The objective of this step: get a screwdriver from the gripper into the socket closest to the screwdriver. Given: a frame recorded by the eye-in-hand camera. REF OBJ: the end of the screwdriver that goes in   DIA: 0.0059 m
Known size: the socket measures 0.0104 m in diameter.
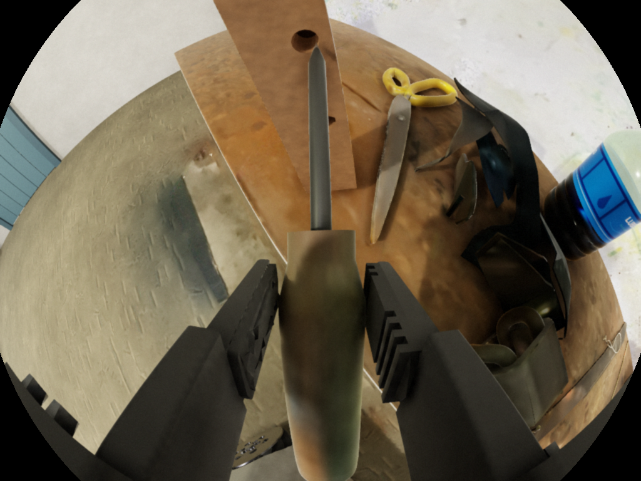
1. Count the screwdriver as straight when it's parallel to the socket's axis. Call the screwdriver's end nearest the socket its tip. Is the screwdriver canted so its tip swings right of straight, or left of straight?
Left

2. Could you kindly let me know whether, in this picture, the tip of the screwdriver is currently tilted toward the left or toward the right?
The tip is tilted toward the left.

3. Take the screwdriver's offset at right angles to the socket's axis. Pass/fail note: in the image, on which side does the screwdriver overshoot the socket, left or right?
Right

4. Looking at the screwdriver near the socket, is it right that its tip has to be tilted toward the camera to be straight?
No
